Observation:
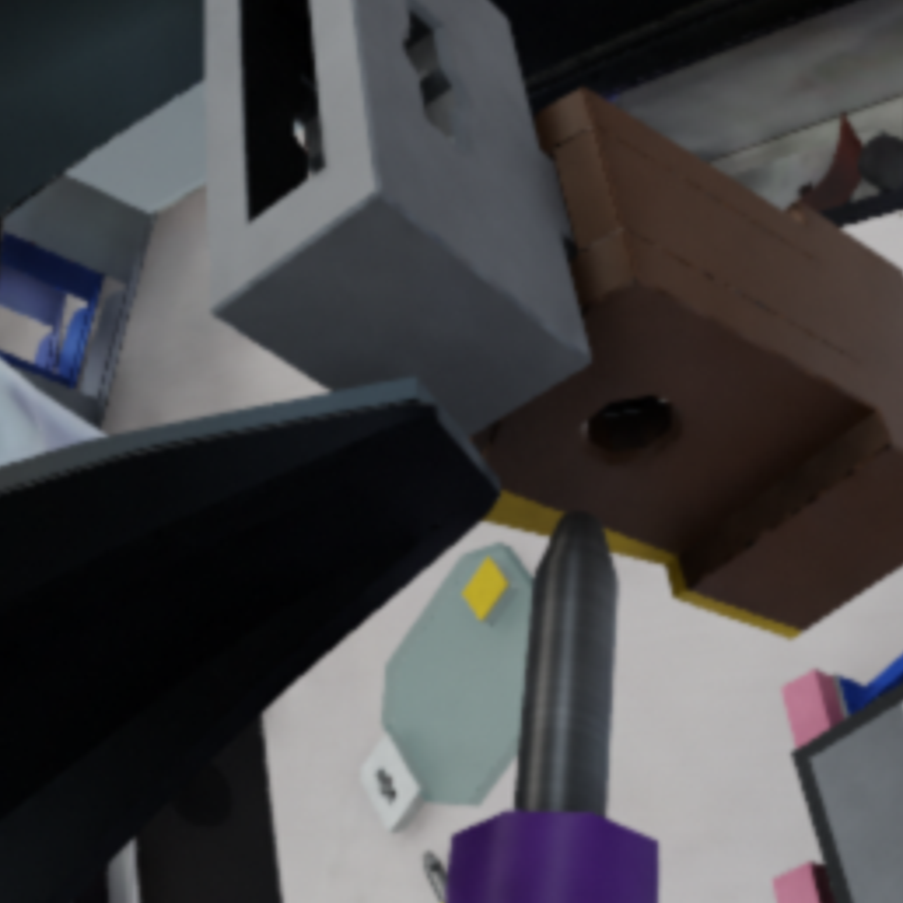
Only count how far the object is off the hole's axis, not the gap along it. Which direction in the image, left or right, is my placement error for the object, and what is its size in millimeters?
Left, 6.1 mm
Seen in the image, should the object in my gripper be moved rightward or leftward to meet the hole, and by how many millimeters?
Rightward, 6.1 mm
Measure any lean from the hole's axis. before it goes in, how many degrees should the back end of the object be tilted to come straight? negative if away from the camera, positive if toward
-3.5°
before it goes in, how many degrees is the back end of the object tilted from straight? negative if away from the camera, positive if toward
+3.5°
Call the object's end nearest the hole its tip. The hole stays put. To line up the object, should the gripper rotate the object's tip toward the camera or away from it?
Rotate the tip 3.5° toward the camera.
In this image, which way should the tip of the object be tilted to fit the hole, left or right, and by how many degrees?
Left, 14.0 degrees
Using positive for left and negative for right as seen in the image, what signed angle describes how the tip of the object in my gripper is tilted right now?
-14.0°
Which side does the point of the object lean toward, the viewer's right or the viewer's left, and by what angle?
The viewer's right, 14.0°
